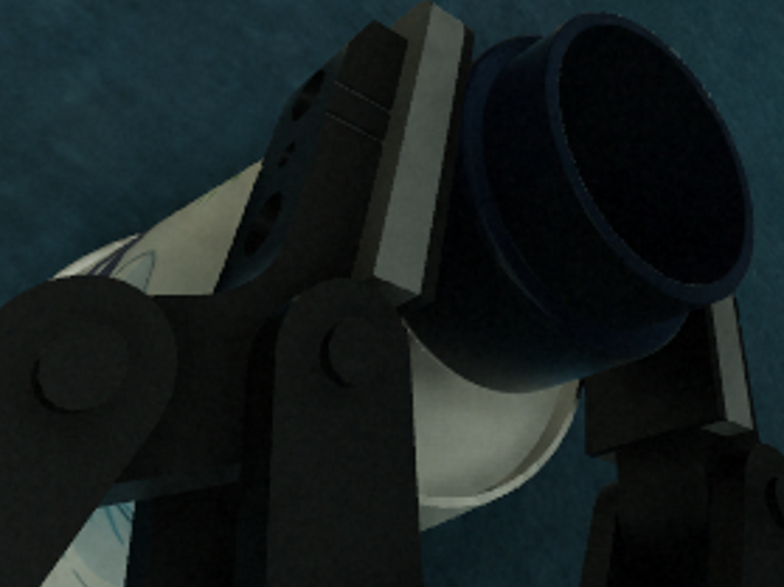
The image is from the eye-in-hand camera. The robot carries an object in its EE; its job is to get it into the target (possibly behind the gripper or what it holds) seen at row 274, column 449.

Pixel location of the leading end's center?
(490, 232)
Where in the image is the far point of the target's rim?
(557, 213)
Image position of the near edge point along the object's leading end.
(377, 292)
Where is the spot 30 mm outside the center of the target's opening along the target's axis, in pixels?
(606, 190)
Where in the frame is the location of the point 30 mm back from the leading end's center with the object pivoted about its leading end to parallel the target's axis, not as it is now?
(651, 143)
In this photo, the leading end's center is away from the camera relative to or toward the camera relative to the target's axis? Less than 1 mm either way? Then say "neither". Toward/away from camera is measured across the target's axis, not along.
away
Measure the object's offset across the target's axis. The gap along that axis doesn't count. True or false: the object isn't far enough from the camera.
False
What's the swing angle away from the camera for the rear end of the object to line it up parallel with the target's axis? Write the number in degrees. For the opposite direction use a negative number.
0
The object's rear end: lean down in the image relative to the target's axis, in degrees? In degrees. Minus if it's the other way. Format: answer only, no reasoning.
1
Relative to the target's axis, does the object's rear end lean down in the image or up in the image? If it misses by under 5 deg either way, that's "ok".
ok
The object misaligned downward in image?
No
